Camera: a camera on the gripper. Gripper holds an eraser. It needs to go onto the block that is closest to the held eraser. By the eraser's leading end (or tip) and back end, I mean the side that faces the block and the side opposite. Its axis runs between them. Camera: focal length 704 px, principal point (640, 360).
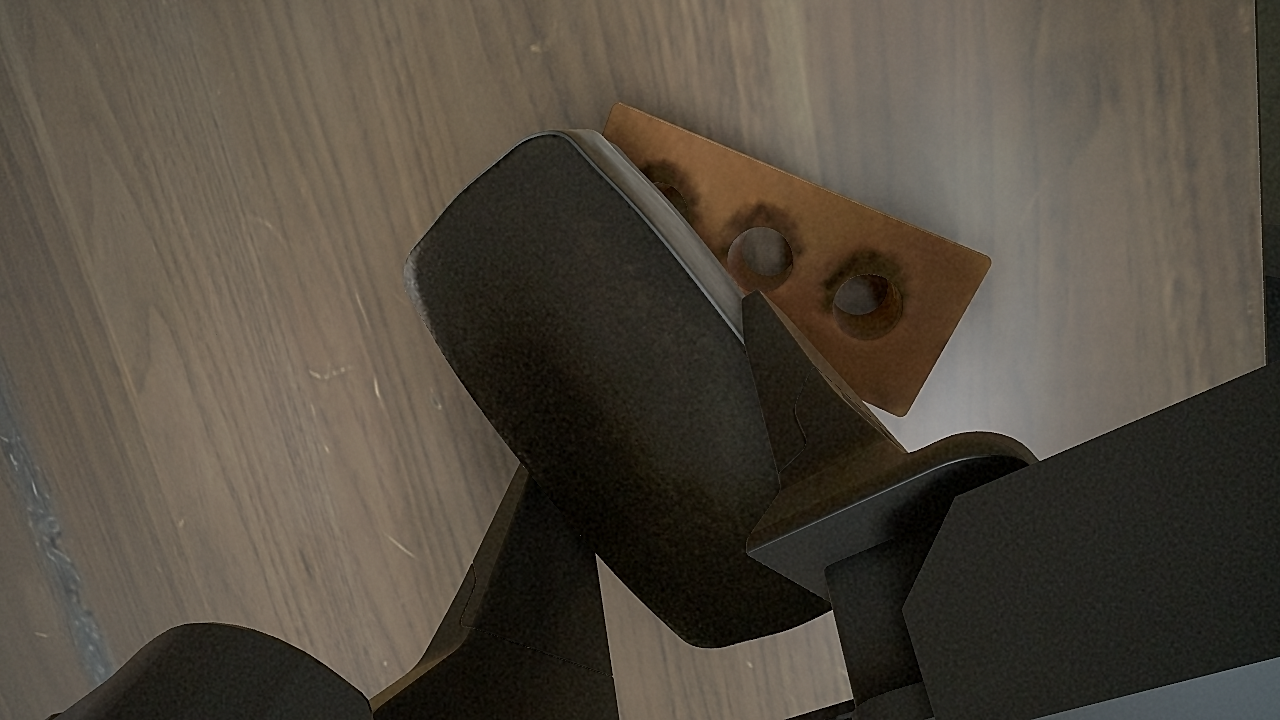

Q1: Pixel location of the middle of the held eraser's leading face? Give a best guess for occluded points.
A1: (669, 371)
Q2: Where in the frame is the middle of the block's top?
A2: (759, 260)
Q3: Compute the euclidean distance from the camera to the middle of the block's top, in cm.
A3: 18.3 cm
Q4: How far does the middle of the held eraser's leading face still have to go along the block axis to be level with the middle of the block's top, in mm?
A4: Unclear from nearly end-on: roughly 15 to 35 mm. A side view would help.
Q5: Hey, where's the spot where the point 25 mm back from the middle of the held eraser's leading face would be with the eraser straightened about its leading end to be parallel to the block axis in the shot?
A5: (644, 401)
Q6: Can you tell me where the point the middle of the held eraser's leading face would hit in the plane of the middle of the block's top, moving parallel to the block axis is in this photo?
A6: (686, 350)
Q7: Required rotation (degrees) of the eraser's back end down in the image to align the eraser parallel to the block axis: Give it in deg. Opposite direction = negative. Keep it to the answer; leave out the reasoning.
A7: -8
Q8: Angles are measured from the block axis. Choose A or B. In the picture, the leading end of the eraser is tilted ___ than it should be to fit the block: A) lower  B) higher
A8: B
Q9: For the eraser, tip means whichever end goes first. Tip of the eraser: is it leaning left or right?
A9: Right.
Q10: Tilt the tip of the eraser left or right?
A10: Left
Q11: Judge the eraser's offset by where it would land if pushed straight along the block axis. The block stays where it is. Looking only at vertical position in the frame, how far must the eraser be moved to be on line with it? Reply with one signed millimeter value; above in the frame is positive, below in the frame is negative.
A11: +24.4 mm
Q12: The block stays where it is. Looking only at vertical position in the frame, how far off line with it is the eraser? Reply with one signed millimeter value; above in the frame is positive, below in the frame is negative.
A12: -24.4 mm
